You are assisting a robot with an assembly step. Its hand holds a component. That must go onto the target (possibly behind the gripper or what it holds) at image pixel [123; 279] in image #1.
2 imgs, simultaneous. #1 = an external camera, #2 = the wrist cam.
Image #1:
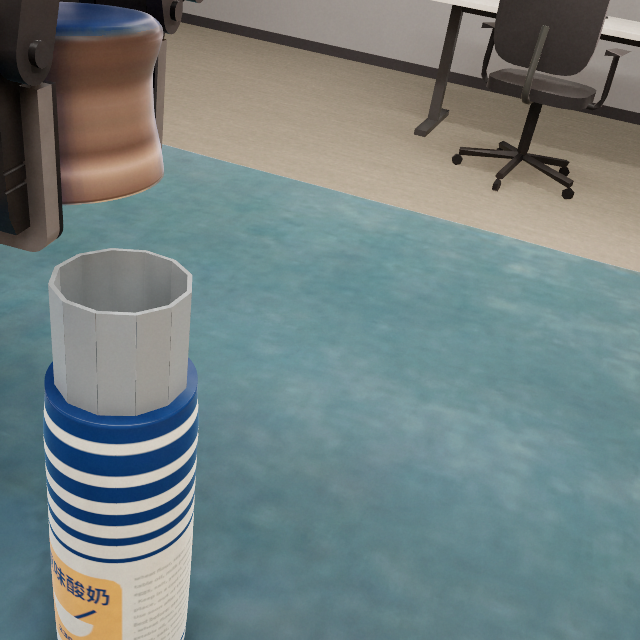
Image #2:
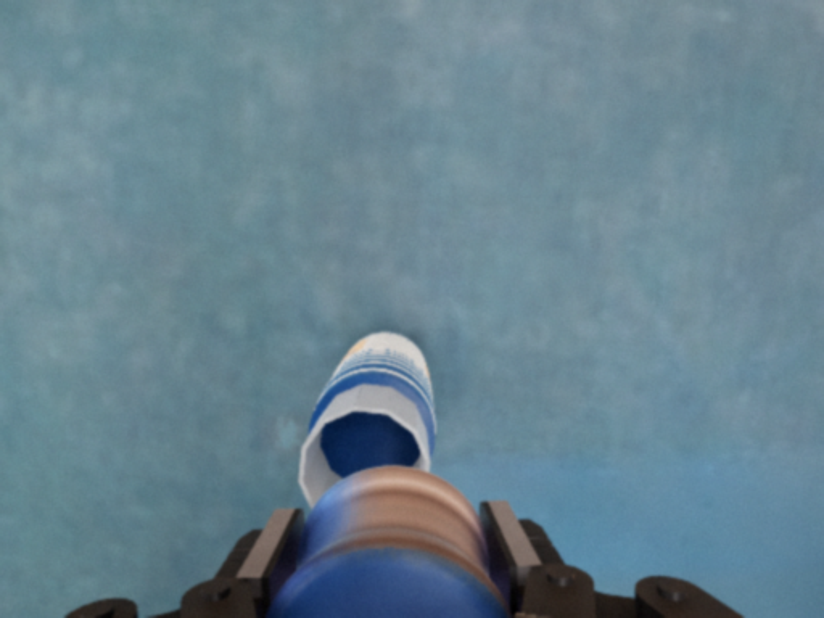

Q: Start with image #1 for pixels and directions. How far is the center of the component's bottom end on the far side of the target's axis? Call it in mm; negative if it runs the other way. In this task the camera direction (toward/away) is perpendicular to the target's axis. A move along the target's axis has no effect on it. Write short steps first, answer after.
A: Image #1: leading end at (71,173), target at (123,279)
Image #2: leading end at (393,554), target at (364,471)
Let g be the gap along the axis, d the offset away from image #1's camera, and s the offset to the right in image #1
s ≈ -13.0 mm
In image #1 it looks 27.1 mm out along the axis: 0.88 g + 0.48 d + 0.02 s = 27.1
In image #2 it looks 11.4 mm across the axis (right is positive): -0.74 d - 0.68 s = 11.4
Solving: g = 33.0 mm, d = -3.5 mm
So: -3.5
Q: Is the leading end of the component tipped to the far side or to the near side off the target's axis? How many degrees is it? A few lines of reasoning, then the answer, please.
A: If it were straight, the component would be seen about 69° from end-on
It's seen about 72° from end-on
Its back end leans 72 - 69 = 3° to the far side, so its leading end points to the near side
So: near side, 3 degrees
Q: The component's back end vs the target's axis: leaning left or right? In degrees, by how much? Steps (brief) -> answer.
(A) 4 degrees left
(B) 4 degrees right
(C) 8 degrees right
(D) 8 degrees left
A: Leading end at (71,173)
30 mm back along its center line: (56,49)
If it were straight, that would be at (66,51)
The difference has a component of 10.1 px left
At about 4.52 px/mm, that's 10.1 / 4.52 = 2.2 mm
Its back end leans asin(2.2 / 30) = 4° that way, so its leading end points right
So: A
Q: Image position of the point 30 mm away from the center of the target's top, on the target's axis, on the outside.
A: (123,181)
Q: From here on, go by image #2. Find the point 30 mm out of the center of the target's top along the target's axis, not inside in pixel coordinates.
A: (355,512)
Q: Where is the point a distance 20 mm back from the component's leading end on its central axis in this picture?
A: (391,608)
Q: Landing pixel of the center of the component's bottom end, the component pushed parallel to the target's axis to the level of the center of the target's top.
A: (396,501)
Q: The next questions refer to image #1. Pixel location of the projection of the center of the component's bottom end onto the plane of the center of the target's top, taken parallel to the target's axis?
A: (75,285)
